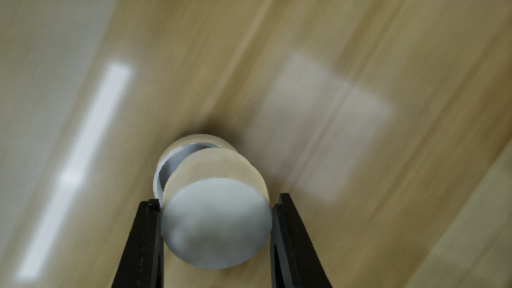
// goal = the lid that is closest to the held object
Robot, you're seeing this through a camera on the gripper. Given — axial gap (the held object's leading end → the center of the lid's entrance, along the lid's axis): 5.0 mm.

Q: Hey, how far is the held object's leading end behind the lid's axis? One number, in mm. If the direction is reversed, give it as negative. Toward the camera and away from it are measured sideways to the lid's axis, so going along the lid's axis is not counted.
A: -3
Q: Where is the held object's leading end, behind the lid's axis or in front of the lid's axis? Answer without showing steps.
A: in front
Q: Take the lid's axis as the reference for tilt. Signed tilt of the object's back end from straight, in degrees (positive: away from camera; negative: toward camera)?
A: +7.1°
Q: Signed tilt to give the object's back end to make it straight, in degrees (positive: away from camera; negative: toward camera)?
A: -7.1°
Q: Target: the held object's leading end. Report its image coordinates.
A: (215, 184)
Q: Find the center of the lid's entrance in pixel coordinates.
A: (200, 187)
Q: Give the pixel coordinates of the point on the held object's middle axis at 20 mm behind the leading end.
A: (216, 218)
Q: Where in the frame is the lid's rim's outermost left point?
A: (156, 188)
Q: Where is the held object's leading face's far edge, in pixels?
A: (215, 219)
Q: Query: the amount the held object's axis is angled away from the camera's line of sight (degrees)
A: 31.1°
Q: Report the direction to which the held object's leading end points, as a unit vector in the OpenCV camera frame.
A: [-0.11, -0.43, 0.89]
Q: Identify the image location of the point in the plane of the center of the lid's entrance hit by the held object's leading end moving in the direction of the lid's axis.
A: (214, 179)
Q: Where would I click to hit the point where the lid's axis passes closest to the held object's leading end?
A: (200, 193)
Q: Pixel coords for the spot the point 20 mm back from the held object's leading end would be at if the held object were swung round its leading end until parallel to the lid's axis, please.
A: (216, 211)
